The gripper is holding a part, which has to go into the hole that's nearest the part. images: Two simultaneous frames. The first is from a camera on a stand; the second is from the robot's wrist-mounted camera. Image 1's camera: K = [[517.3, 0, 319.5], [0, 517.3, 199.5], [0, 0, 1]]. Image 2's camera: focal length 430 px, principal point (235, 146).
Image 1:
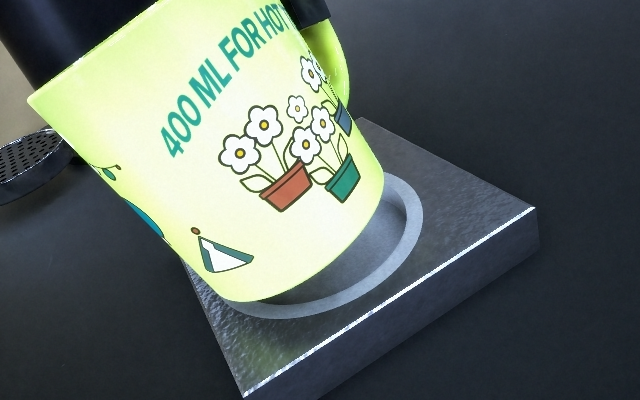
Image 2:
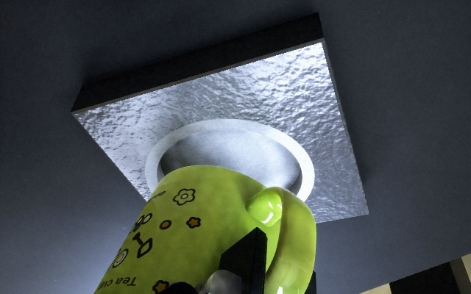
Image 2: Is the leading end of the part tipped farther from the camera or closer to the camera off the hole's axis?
farther
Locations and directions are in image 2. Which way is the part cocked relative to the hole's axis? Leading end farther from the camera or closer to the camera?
farther
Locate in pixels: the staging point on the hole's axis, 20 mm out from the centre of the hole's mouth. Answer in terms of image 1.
(298, 197)
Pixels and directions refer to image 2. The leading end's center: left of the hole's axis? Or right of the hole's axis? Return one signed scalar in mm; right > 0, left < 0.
-3
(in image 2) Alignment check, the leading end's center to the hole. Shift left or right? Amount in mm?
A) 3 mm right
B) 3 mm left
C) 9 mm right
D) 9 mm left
A
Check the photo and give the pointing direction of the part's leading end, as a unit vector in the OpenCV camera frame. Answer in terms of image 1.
[0.53, 0.72, 0.45]
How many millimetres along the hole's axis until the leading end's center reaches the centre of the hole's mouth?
17 mm
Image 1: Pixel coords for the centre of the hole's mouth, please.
(313, 232)
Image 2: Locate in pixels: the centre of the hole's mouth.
(229, 181)
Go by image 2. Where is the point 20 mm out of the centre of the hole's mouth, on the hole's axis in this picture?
(227, 209)
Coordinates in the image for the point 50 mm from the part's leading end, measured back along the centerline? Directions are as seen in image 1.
(220, 127)
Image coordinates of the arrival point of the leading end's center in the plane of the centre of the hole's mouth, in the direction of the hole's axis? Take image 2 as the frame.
(223, 194)
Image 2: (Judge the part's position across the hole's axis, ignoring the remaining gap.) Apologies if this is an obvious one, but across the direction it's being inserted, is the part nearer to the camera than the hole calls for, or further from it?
further
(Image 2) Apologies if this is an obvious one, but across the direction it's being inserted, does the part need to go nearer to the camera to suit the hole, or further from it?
nearer
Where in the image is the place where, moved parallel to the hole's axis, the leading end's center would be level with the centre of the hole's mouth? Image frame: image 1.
(308, 252)
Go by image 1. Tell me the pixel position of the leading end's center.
(295, 222)
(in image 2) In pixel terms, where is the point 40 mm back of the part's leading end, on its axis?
(199, 276)
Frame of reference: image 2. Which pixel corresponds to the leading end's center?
(222, 217)
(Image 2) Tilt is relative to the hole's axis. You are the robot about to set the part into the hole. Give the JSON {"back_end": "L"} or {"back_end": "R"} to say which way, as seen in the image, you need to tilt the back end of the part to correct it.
{"back_end": "R"}
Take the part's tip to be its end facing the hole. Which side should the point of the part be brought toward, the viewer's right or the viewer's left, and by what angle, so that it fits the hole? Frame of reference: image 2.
The viewer's left, 14°
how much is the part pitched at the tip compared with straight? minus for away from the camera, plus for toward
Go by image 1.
+6°
